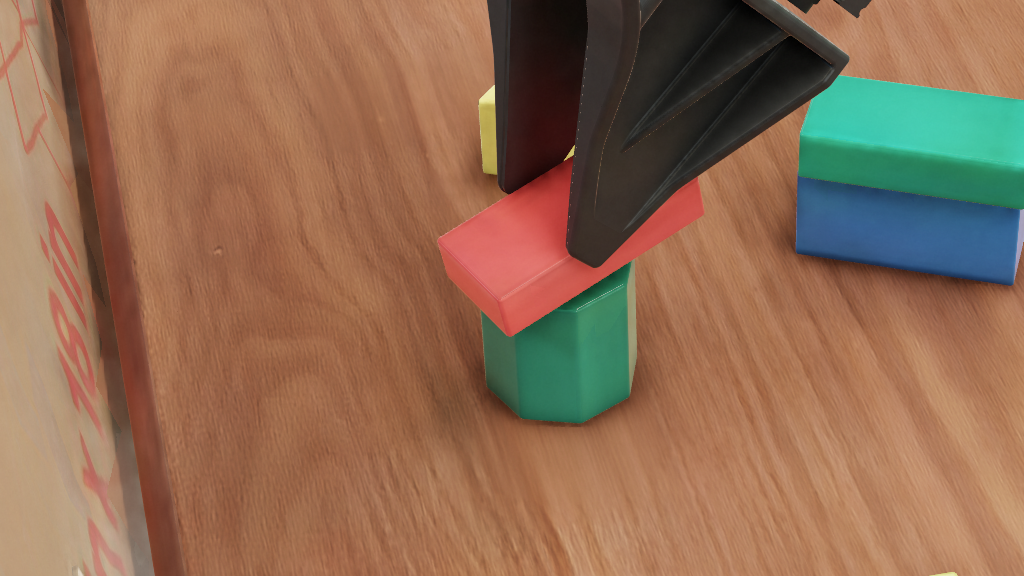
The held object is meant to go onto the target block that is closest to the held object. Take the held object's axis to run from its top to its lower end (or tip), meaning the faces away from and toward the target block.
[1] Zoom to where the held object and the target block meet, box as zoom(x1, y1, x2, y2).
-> zoom(360, 40, 790, 470)
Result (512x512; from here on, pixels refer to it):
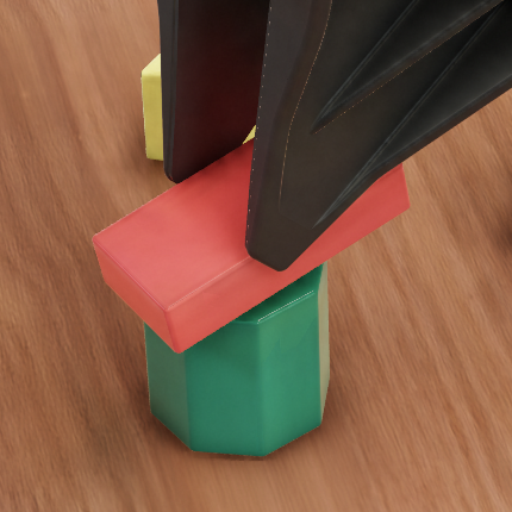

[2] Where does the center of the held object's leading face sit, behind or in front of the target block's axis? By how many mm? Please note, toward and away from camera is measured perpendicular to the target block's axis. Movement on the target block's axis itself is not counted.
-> 3.6 mm in front

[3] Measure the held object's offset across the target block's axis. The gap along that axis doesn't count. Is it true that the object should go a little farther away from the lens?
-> Yes

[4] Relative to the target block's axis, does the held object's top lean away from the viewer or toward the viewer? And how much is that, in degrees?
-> 5 degrees toward

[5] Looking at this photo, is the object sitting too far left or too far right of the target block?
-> It's sitting too far right.

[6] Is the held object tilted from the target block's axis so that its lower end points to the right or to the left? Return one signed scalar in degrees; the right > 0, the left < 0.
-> +7
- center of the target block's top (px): (234, 259)
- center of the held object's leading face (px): (257, 245)
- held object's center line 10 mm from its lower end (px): (250, 212)
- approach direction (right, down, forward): [0.05, 0.75, 0.66]
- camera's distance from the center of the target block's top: 68.3 cm
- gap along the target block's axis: 6.9 mm
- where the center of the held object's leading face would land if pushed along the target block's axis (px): (258, 270)
